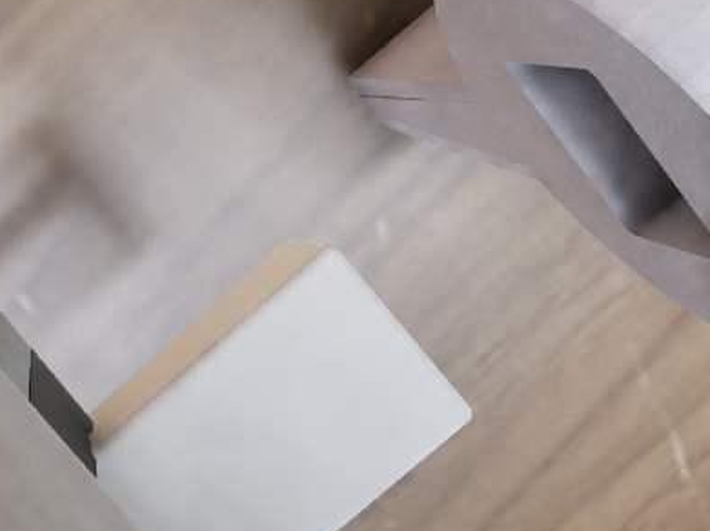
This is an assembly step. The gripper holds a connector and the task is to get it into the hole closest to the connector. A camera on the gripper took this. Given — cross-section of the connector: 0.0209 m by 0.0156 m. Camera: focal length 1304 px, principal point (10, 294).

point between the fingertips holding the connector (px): (87, 523)

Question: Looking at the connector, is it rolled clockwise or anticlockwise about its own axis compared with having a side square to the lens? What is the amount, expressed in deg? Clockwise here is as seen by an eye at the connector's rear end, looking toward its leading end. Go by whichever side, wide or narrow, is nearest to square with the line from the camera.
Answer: clockwise, 17°
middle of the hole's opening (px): (612, 159)
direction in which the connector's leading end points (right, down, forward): [0.75, -0.66, -0.02]

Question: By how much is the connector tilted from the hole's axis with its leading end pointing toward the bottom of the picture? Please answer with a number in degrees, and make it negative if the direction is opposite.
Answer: -1

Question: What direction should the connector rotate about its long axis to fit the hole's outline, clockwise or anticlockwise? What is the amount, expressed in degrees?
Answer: clockwise, 7°
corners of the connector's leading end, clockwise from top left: (288, 234), (333, 241), (480, 415), (419, 388)
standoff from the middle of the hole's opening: 25.2 mm
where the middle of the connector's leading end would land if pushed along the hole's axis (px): (588, 146)
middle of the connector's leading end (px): (379, 320)
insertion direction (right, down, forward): [0.76, -0.65, -0.09]

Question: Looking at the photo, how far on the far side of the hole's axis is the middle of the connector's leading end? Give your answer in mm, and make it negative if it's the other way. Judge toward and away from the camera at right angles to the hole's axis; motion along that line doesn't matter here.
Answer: +2.3

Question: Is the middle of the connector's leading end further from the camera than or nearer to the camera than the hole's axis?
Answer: further

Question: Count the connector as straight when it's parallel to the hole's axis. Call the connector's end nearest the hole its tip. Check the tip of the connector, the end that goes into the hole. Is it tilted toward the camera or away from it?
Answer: Away from it

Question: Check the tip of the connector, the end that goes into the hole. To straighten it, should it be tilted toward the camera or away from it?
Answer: Toward the camera
